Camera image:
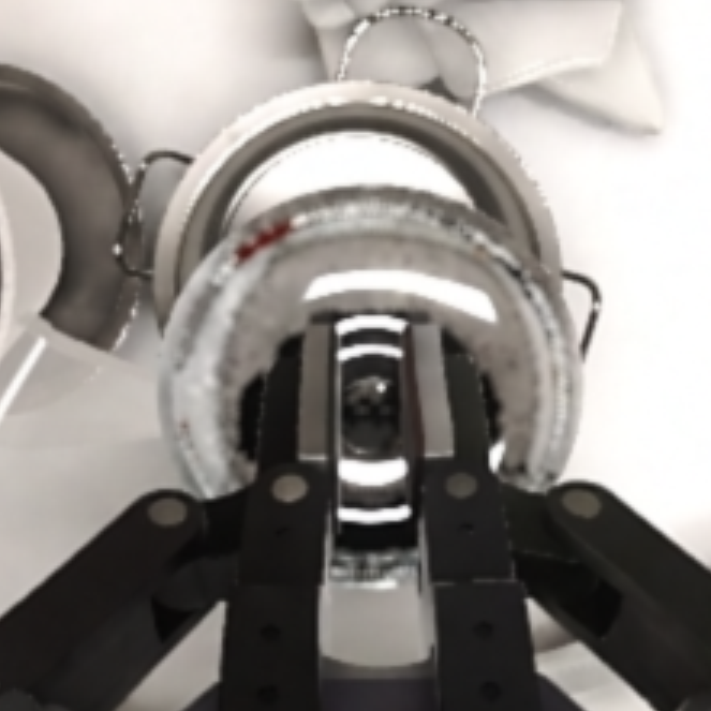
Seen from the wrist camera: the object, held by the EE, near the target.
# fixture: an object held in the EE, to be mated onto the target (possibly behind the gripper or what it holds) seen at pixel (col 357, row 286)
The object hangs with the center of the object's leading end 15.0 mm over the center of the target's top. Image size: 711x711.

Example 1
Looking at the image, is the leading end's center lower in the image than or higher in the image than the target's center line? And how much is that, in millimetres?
lower, 23.1 mm
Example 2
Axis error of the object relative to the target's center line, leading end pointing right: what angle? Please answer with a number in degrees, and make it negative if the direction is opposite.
0
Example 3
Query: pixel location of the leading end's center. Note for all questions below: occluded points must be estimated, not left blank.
(371, 397)
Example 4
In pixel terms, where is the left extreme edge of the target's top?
(150, 281)
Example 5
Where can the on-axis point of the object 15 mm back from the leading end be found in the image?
(372, 414)
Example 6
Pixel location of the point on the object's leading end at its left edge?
(156, 391)
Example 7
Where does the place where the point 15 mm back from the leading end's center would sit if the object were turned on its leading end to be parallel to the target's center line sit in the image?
(372, 414)
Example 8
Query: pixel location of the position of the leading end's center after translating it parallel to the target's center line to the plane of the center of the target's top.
(369, 382)
